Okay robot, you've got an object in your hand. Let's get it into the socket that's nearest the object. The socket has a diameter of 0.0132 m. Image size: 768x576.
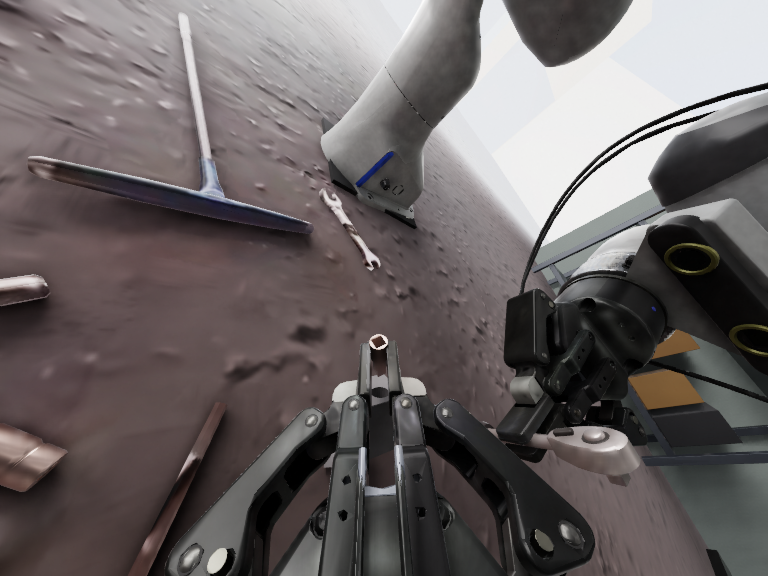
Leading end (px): (380, 371)
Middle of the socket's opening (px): (379, 392)
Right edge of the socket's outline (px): (389, 392)
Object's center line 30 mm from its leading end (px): (378, 345)
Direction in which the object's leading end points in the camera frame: [0.01, 0.76, 0.65]
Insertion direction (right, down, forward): [-0.04, 0.99, 0.15]
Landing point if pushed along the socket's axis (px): (379, 391)
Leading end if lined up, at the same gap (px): (380, 372)
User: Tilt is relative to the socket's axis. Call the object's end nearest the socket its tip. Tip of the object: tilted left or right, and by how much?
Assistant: Right by 3°
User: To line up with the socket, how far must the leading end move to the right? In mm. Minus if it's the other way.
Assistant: 0
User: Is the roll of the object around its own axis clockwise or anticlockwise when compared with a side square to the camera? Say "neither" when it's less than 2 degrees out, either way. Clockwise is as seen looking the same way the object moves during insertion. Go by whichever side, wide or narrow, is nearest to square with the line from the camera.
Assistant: Anticlockwise
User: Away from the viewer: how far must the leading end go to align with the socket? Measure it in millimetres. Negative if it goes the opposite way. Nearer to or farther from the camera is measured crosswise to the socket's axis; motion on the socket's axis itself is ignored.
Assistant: -1
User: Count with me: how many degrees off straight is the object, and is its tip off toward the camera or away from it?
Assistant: 32 degrees, away from the camera.
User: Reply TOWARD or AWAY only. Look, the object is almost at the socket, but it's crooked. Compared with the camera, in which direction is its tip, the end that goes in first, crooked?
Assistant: AWAY
